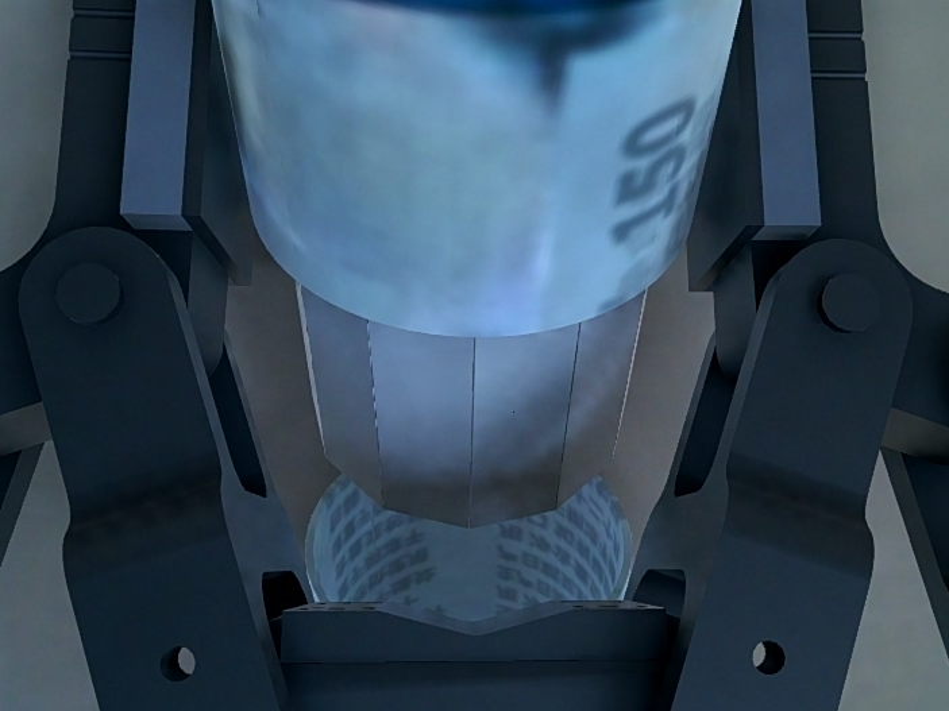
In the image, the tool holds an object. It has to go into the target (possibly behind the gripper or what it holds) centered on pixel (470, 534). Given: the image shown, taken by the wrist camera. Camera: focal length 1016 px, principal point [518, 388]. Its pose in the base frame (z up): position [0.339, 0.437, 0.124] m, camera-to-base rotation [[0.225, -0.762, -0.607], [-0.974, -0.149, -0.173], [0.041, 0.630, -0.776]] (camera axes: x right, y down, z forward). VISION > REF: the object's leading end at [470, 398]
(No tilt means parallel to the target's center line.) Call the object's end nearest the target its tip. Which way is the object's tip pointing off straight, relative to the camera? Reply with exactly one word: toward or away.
away
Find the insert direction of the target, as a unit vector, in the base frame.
[-0.98, -0.19, 0.00]
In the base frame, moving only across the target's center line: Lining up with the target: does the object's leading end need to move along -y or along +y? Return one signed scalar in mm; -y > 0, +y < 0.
0
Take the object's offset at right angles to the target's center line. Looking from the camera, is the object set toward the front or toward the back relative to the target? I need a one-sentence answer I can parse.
It is set toward the back.
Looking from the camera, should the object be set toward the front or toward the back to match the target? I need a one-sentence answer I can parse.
It should be set toward the front.
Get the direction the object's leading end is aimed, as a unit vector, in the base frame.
[-0.97, -0.18, -0.16]
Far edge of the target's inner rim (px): [470, 431]
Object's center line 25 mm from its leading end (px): [473, 254]
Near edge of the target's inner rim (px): [469, 664]
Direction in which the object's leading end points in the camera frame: [-0.05, 0.66, 0.75]
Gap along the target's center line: 23 mm
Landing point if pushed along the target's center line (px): [469, 517]
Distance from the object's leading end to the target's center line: 3 mm
